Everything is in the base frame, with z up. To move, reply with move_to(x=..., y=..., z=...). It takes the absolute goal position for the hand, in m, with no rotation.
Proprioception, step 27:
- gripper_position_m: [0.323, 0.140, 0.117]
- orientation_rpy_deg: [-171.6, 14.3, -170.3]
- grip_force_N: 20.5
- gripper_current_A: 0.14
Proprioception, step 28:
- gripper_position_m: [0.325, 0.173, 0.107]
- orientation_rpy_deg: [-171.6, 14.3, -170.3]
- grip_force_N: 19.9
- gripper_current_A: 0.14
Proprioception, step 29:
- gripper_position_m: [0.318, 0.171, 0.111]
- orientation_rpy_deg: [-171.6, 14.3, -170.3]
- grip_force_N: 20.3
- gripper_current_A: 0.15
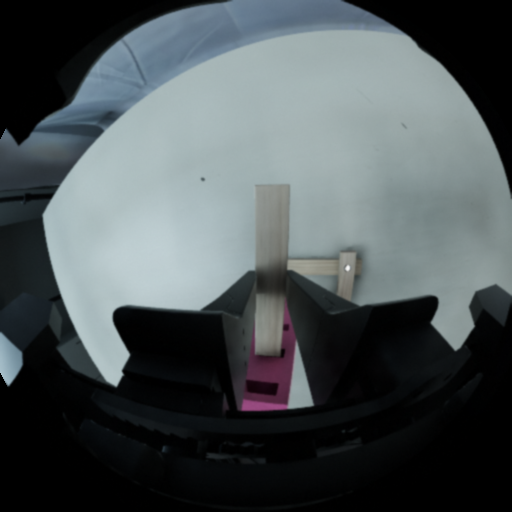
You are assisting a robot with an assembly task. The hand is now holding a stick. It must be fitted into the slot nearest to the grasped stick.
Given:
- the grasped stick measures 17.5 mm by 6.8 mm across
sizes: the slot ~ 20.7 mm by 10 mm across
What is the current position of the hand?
[0.318, 0.171, 0.111]
